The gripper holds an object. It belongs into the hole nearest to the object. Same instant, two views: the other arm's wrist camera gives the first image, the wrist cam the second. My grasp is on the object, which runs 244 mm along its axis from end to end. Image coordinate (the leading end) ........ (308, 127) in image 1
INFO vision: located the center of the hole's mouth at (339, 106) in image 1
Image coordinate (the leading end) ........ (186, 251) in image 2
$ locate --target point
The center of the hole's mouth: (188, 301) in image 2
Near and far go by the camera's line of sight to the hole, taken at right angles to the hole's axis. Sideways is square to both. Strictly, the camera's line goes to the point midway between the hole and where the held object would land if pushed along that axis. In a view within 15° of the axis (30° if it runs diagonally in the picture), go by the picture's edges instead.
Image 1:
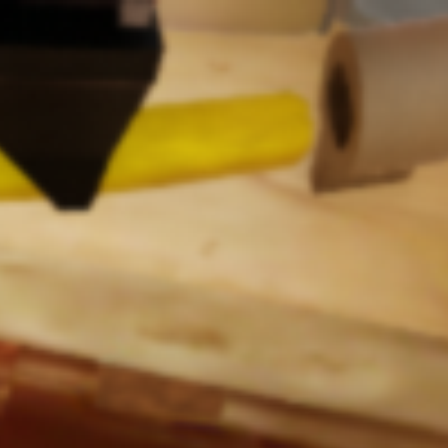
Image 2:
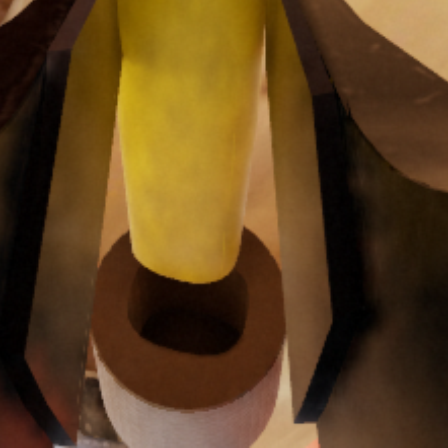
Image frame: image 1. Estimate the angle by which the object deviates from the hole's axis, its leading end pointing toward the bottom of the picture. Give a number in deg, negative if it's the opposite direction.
1.0
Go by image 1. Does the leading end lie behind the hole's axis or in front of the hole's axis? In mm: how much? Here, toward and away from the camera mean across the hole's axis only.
behind, 4.1 mm
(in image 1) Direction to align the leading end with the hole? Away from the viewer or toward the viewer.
toward
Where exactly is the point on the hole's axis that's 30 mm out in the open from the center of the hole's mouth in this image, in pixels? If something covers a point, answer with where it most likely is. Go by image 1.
(253, 119)
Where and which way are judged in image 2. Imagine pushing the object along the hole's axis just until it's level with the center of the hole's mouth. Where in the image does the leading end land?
(186, 272)
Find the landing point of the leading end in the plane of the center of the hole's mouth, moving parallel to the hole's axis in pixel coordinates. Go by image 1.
(336, 122)
